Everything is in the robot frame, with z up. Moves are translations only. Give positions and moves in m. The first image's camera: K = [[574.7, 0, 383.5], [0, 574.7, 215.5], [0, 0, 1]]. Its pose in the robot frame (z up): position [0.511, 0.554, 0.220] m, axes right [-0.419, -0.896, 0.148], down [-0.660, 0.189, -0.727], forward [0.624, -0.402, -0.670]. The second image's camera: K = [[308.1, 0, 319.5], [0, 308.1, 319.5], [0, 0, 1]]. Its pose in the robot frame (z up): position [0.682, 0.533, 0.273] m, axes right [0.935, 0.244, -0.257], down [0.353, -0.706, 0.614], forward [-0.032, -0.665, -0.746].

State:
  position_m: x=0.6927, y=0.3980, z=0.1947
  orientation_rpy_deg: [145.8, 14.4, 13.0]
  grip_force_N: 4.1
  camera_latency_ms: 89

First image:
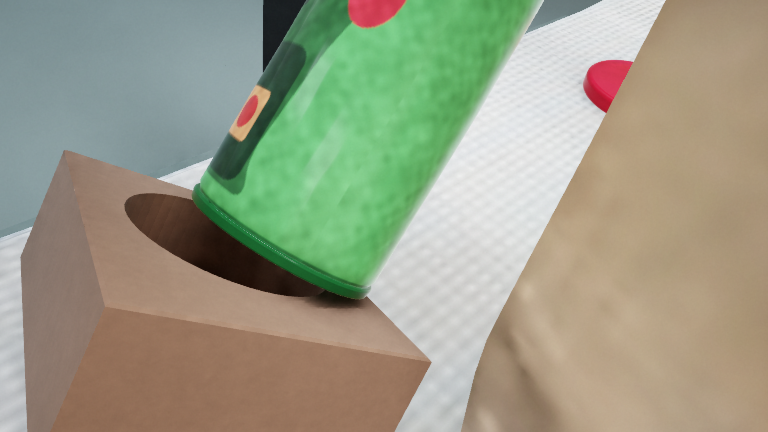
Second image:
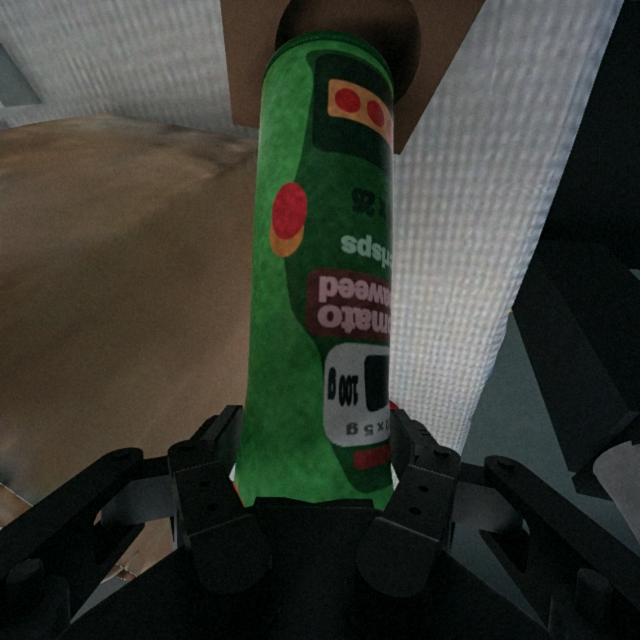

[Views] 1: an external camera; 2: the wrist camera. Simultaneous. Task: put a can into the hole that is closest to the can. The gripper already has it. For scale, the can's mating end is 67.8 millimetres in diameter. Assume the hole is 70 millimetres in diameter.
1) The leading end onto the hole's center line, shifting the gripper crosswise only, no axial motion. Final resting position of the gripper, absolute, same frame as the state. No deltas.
x=0.7002, y=0.4101, z=0.1995
